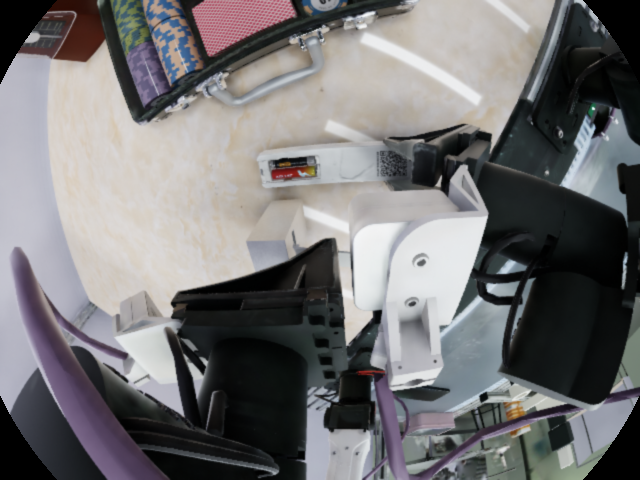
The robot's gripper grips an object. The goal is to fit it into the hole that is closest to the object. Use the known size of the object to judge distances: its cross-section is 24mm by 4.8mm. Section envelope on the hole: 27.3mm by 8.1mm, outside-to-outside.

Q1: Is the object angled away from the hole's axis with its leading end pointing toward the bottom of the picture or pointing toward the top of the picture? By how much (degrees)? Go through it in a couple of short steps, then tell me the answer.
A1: Leading end at x=297, y=252
30 mm back along its center line: x=329, y=256
If it were straight, that would be at x=331, y=252
The difference has a component of 3.7 px toward the bottom of the picture
At about 1.19 px/mm, that's 3.7 / 1.19 = 3.1 mm
Its tail end leans asin(3.1 / 30) = 6° that way, so its leading end points toward the top of the picture
Answer: Up, 6°
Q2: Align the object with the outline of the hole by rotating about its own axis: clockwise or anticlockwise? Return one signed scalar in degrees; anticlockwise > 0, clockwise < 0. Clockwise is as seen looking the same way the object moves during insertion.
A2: -23
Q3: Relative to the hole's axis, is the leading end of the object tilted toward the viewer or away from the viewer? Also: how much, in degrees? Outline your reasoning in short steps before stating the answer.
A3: If it were straight, the object would be seen about 76° from end-on
It's seen about 65° from end-on
Its tail end leans 76 - 65 = 11° toward the viewer, so its leading end points away from the viewer
Answer: Away, 11°
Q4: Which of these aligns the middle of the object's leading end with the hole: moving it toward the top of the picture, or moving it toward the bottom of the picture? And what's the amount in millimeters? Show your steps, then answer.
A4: Leading end at x=297, y=252, hole at x=294, y=242
Gap along the axis ≈ 6.0 mm
Pushed straight in, it lands at x=290, y=253
Its miss has a component of 10.0 px toward the bottom of the picture
Scale that way ≈ 1.1 px/mm
Offset = 10.0 / 1.1 = 9.1 mm
Answer: Up, 9.1 mm
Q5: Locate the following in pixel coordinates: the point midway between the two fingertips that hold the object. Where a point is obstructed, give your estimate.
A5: x=318, y=256
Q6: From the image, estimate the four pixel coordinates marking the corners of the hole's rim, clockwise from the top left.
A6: x=293, y=228, x=297, y=252, x=296, y=257, x=291, y=232
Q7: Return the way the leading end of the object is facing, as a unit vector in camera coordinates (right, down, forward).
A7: [-0.94, -0.07, 0.34]
